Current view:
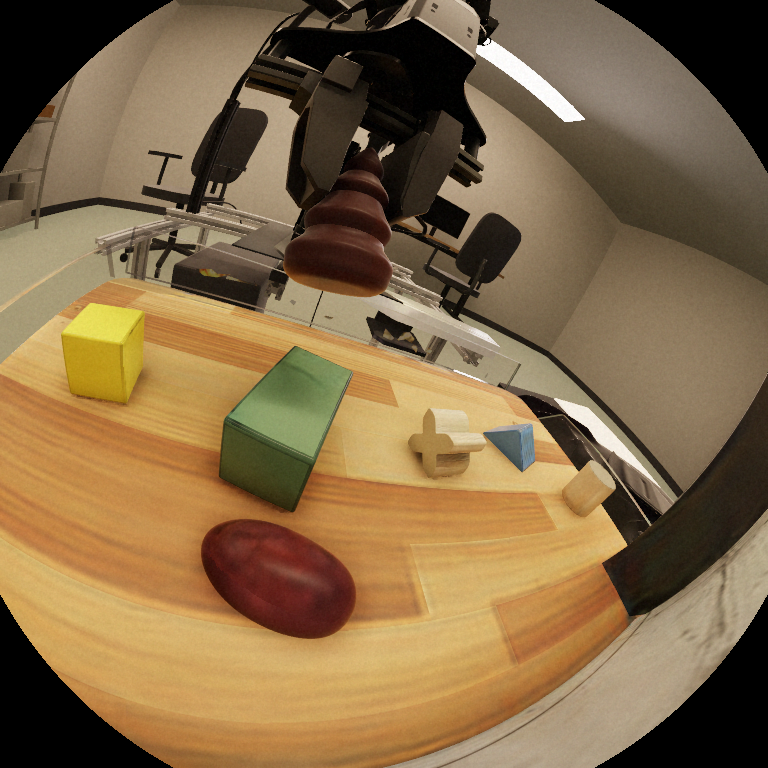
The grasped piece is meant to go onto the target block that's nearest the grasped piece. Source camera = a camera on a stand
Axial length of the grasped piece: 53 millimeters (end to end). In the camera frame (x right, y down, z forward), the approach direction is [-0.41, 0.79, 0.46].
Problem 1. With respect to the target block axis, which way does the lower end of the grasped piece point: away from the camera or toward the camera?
toward
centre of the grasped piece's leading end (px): (332, 286)
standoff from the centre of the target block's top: 38.8 mm
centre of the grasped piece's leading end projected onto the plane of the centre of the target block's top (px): (295, 388)
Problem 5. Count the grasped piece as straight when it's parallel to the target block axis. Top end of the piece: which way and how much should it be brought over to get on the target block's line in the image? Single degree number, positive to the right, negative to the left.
9°
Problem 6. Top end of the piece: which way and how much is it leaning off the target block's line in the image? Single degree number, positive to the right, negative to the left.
-9°
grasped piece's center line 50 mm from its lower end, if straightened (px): (402, 136)
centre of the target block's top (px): (301, 389)
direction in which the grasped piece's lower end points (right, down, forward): [-0.21, 0.97, 0.11]
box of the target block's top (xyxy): [221, 343, 355, 463]
